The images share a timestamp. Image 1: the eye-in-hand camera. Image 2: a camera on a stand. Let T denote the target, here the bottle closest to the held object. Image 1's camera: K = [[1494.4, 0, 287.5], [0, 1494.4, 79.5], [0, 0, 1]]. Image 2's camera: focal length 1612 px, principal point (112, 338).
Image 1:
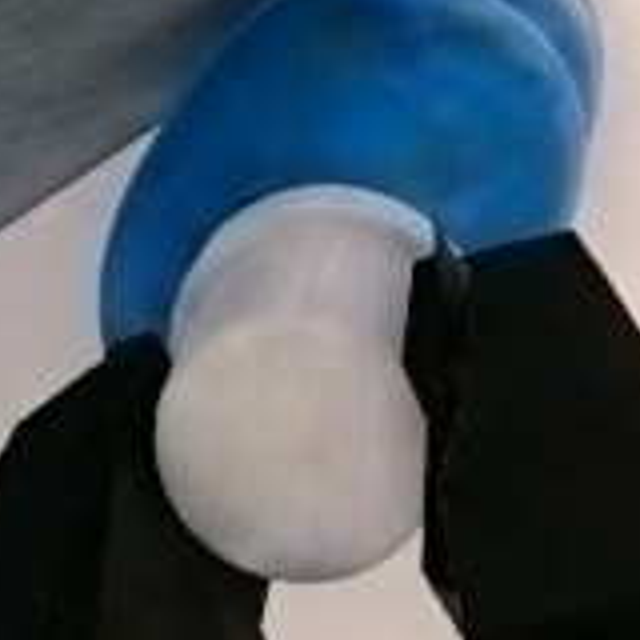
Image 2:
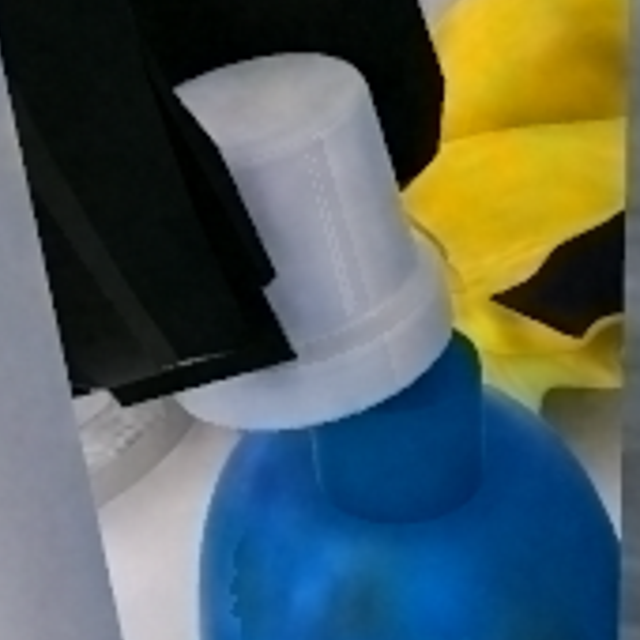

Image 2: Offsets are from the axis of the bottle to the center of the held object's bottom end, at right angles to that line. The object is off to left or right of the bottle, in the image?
Left

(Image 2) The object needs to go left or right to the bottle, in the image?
Right

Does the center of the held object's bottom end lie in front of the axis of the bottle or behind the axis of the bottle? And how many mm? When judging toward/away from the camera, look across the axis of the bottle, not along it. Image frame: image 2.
In front, 1.2 mm

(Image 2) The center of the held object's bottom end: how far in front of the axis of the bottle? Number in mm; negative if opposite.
+1.2

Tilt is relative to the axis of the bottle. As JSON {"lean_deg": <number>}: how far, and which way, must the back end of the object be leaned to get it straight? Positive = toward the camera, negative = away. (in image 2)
{"lean_deg": 3}

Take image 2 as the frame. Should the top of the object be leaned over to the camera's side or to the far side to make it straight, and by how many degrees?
To the camera's side, 3 degrees.

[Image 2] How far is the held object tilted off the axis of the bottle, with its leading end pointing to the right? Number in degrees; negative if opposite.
+8

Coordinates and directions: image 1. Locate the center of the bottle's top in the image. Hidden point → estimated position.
(268, 281)

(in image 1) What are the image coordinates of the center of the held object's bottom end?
(333, 331)

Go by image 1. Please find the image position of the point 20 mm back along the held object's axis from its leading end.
(301, 432)

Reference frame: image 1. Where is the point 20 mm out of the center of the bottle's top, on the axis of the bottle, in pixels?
(205, 336)

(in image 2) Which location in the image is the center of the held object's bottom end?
(309, 345)

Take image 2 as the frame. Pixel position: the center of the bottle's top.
(391, 361)

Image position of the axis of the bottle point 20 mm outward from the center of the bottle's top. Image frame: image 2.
(374, 161)

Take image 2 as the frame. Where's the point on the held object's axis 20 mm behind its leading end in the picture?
(251, 142)

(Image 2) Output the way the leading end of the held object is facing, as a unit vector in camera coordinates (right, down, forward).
[0.29, 0.83, 0.48]

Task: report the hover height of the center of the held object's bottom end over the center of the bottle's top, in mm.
3.4 mm

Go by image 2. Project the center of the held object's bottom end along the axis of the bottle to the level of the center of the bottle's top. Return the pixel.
(312, 376)

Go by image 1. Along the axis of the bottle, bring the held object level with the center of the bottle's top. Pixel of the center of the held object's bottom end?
(340, 322)

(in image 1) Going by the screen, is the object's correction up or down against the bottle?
The correction is up on the screen.
